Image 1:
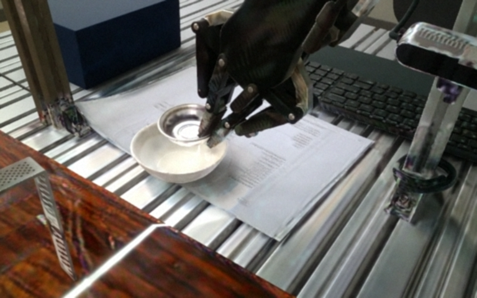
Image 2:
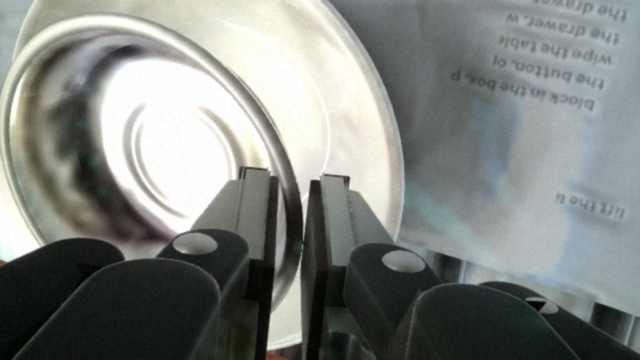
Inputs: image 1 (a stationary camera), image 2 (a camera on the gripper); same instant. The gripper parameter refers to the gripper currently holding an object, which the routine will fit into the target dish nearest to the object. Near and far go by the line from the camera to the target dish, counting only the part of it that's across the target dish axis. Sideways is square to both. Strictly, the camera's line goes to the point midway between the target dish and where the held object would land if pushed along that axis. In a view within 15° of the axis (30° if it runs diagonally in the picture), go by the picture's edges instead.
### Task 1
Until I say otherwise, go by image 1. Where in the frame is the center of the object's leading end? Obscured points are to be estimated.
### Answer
(190, 132)
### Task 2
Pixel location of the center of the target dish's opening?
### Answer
(179, 144)
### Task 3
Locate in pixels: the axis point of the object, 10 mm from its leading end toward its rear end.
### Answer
(190, 125)
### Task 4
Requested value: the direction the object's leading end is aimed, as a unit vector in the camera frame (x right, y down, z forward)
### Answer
[0.00, 0.76, 0.65]
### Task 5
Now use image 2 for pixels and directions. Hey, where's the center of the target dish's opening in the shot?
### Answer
(184, 160)
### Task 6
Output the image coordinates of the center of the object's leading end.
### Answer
(184, 159)
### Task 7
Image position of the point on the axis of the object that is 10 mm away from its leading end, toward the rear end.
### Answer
(155, 180)
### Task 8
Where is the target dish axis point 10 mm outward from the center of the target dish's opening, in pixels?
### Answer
(158, 175)
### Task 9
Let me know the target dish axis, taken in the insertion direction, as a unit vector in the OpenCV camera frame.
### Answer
[0.40, -0.34, 0.85]
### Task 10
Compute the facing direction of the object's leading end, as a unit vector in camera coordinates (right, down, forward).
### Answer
[0.40, -0.41, 0.82]
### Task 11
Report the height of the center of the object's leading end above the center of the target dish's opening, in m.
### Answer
0.0143
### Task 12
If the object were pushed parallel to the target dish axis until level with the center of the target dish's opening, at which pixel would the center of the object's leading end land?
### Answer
(222, 137)
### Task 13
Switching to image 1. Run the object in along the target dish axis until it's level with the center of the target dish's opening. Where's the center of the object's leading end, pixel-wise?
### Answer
(191, 144)
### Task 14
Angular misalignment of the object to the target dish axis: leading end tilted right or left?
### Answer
right
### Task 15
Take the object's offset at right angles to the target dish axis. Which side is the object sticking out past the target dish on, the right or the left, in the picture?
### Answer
right
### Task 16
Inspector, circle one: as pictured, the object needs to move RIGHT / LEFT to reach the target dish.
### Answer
Left
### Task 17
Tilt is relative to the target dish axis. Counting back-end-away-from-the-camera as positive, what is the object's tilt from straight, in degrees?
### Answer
-4 degrees
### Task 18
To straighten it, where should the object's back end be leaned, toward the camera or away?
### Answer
It should be leaned away from the camera.
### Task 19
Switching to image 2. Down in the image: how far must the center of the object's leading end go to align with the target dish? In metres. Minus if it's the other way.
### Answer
0.0003
